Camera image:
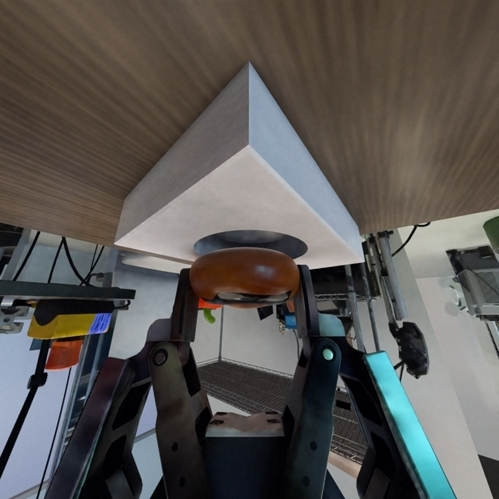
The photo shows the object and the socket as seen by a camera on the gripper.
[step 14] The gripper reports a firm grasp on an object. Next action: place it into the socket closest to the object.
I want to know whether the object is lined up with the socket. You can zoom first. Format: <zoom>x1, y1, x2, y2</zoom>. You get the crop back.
<zoom>170, 150, 390, 370</zoom>
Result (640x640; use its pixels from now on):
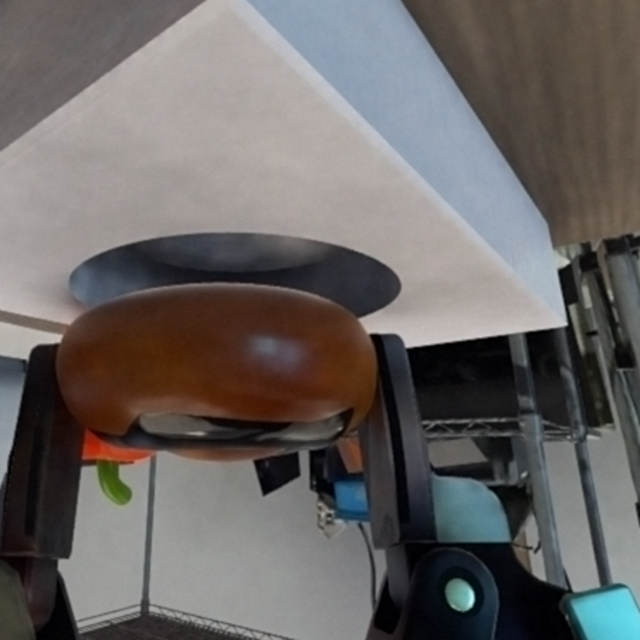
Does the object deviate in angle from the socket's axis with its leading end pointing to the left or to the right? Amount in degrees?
2° left
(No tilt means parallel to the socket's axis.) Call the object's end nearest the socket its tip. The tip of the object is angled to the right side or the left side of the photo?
It is angled to the left side.
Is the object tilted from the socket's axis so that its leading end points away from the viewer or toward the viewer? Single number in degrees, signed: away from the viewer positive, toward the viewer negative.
-1
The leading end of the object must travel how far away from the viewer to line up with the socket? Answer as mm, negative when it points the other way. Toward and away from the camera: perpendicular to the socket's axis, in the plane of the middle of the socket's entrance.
-5.5
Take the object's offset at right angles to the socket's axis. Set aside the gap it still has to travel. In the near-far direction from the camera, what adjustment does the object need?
Move it nearer the camera.
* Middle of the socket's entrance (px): (234, 298)
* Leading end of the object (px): (216, 316)
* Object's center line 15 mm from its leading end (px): (217, 387)
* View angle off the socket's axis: 73°
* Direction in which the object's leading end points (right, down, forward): [-0.03, -0.96, 0.29]
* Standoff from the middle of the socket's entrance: 2.2 mm
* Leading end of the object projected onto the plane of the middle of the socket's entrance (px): (216, 306)
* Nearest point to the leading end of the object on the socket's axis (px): (234, 309)
